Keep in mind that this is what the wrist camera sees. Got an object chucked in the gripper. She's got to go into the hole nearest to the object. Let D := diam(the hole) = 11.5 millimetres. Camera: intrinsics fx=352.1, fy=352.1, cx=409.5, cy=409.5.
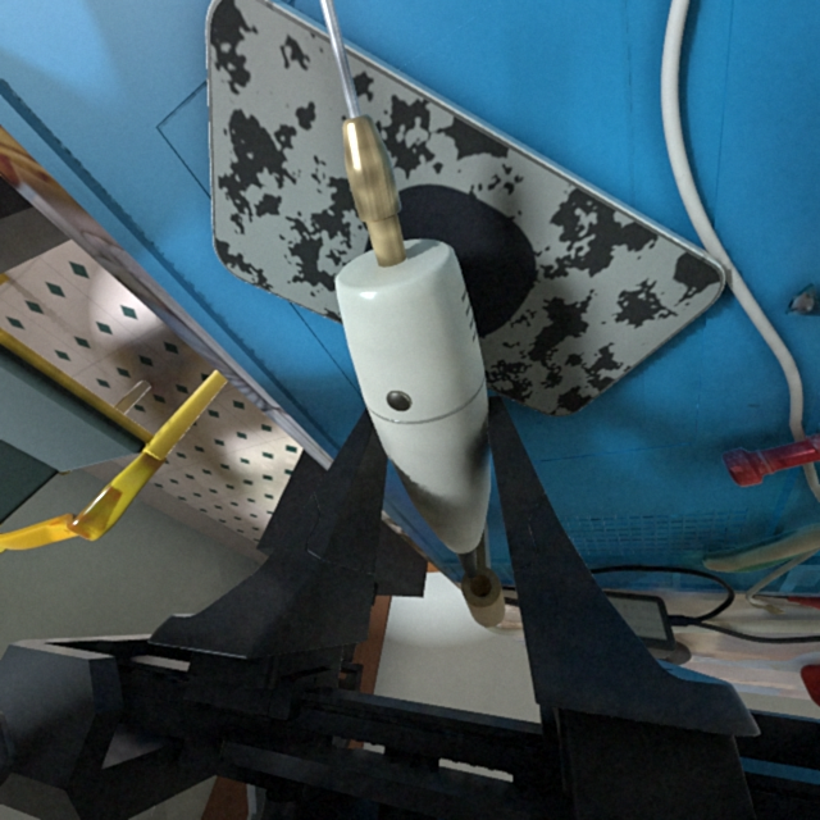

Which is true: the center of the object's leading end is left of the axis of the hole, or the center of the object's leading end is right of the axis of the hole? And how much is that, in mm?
left, 2.5 mm

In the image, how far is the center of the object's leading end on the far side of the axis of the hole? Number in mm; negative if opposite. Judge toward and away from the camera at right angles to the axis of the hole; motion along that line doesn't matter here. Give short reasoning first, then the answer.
Leading end at (471, 572), hole at (480, 585)
Gap along the axis ≈ 2.1 mm
Pushed straight in, it lands at (471, 573)
Its miss has a component of 14.0 px away from the camera
Scale that way ≈ 1.98 px/mm
Offset = 14.0 / 1.98 = 7.1 mm
Final answer: 7.1

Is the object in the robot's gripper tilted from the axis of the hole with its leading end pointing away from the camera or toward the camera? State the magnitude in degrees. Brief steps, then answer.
If it were straight, the object would be seen about 21° from end-on
It's seen about 23° from end-on
Its back end leans 23 - 21 = 2° away from the camera, so its leading end points toward the camera
Final answer: toward, 2°

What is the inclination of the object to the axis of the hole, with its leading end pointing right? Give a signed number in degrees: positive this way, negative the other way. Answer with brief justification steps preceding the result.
Leading end at (471, 572)
50 mm back along its center line: (459, 525)
If it were straight, that would be at (456, 530)
The difference has a component of 4.0 px right
At about 2.25 px/mm, that's 4.0 / 2.25 = 1.8 mm
Its back end leans asin(1.8 / 50) = 2° that way, so its leading end points left
Final answer: -2

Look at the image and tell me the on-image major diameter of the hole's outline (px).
24 px

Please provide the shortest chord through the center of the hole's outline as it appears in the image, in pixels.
22 px

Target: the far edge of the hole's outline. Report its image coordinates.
(476, 574)

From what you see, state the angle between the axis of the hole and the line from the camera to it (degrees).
19°

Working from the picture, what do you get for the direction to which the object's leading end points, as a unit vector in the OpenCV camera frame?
[0.22, 0.72, 0.65]

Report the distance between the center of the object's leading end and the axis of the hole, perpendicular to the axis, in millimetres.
7.5 mm
